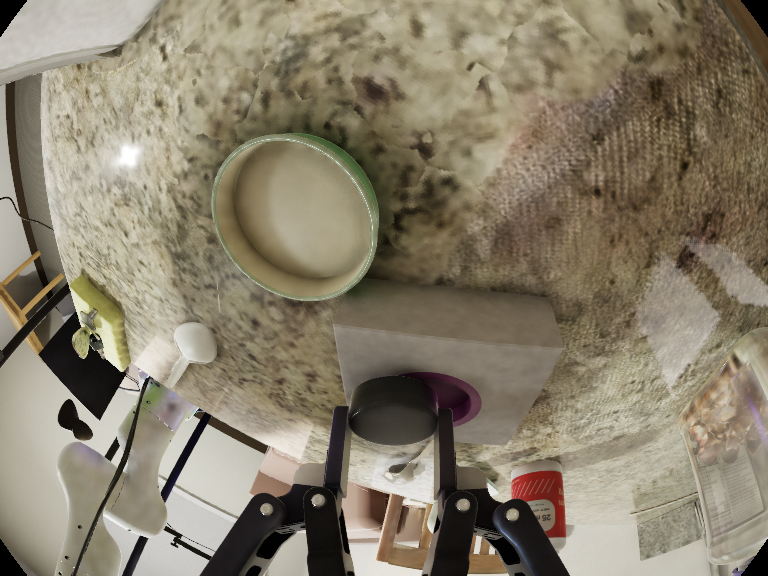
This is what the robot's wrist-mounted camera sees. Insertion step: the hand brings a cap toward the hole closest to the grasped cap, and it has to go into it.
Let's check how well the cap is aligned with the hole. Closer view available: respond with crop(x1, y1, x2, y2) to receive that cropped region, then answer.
crop(260, 270, 500, 510)
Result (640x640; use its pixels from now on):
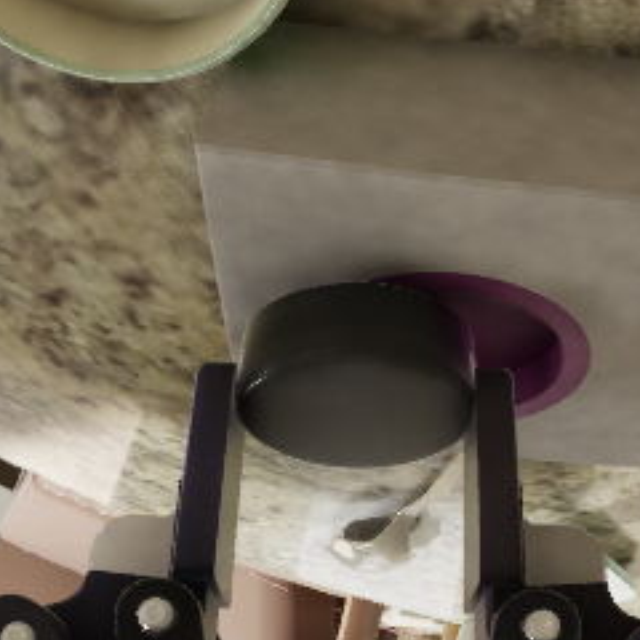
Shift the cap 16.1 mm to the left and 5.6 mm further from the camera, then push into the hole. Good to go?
No. That move goes the wrong way. Swing the cap's tail end 8 degrees to the left, pivoting on its leading end. Move the cap 16.1 mm to the right and 5.6 mm further from the camera. Then guide it straight in.
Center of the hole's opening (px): (449, 358)
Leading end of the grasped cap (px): (358, 349)
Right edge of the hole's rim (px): (561, 371)
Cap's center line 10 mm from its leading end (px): (356, 399)
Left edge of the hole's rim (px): (335, 341)
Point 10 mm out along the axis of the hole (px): (443, 405)
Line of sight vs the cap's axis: 57 degrees
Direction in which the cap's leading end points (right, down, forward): [0.04, -0.59, 0.81]
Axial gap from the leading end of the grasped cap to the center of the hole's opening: 4.5 mm
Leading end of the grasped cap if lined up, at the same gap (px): (446, 379)
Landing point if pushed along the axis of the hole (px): (362, 329)
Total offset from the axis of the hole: 17.0 mm
